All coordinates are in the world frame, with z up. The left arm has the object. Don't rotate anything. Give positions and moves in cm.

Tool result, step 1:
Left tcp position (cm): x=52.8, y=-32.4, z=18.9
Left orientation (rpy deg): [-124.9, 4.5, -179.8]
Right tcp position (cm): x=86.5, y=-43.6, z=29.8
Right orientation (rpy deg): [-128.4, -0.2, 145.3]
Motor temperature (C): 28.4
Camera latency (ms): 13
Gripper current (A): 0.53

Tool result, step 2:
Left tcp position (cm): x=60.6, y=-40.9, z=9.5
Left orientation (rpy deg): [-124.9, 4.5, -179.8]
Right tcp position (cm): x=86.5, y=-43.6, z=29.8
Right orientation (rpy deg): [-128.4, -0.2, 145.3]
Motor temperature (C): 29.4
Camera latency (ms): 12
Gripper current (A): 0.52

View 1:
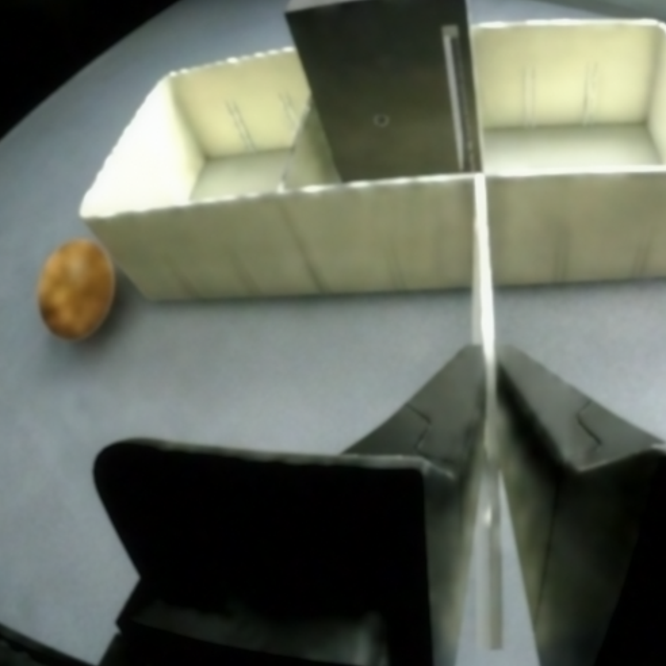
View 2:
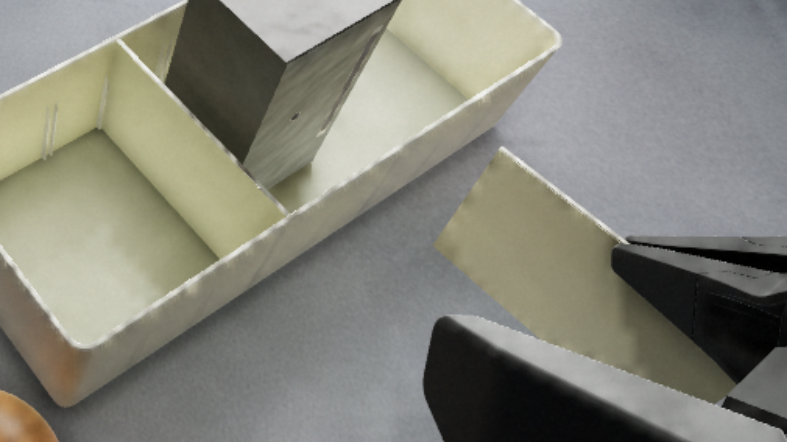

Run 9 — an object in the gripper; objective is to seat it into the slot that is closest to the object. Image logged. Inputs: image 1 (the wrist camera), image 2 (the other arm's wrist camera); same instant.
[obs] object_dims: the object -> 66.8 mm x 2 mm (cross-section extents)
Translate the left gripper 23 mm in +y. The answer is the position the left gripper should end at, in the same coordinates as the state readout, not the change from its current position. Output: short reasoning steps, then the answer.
Now at x=60.6, y=-40.9, z=9.5
Move by x=0.0, y=2.3, z=0.0
x: 60.6 + 0.0 = 60.6
y: -40.9 + 2.3 = -38.6
z: 9.5 + 0.0 = 9.5
Answer: x=60.6, y=-38.6, z=9.5
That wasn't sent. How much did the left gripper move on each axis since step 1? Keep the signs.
x=7.8, y=-8.5, z=-9.4
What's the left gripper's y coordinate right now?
-40.9 cm
